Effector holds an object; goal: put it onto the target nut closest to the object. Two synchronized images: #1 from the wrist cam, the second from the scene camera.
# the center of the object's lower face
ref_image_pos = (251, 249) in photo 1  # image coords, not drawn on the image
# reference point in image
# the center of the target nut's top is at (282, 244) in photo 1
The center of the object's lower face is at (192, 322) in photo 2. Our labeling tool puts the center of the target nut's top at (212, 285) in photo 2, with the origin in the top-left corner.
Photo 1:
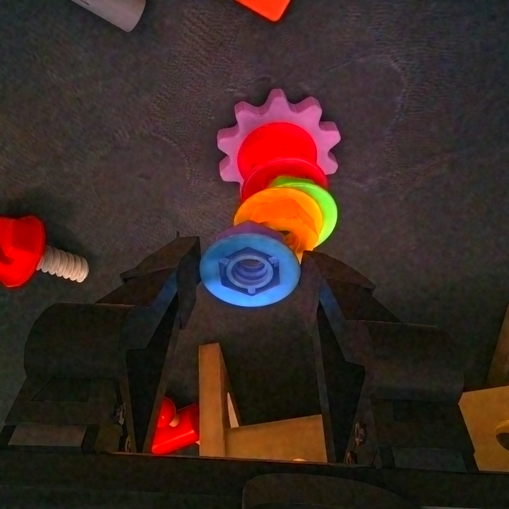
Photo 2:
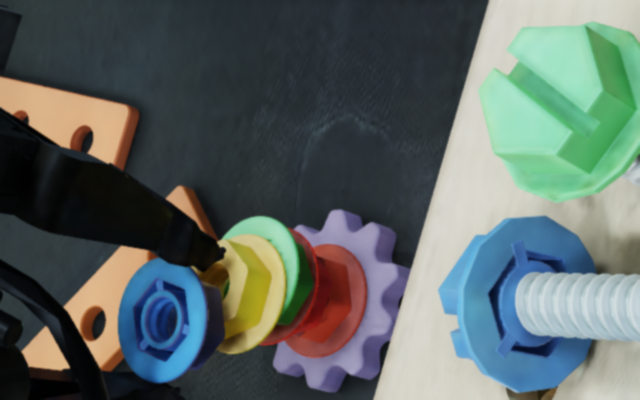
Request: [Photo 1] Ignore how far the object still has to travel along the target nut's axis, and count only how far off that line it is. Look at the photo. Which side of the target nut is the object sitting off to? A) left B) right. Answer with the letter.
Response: A

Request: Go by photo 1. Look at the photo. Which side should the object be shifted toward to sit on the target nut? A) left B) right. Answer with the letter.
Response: B

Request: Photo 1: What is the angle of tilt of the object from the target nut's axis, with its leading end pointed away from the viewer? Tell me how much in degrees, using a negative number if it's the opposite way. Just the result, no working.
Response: 0
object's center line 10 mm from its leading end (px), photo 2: (166, 320)
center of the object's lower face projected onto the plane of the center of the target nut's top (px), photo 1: (250, 246)

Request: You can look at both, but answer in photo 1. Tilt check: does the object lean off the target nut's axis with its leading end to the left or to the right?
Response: right
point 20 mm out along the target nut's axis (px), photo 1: (290, 283)
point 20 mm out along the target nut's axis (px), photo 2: (162, 270)
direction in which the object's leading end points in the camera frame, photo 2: [0.66, 0.12, 0.74]

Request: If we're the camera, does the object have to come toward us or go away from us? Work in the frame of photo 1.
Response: away from us
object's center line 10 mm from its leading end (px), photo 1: (250, 268)
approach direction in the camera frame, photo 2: [0.64, 0.23, 0.74]
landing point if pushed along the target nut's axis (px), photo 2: (196, 323)

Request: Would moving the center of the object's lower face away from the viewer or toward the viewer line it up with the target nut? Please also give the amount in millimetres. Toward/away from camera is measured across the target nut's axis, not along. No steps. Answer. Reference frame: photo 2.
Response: 1.9 mm toward

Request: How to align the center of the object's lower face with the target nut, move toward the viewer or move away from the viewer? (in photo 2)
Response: toward
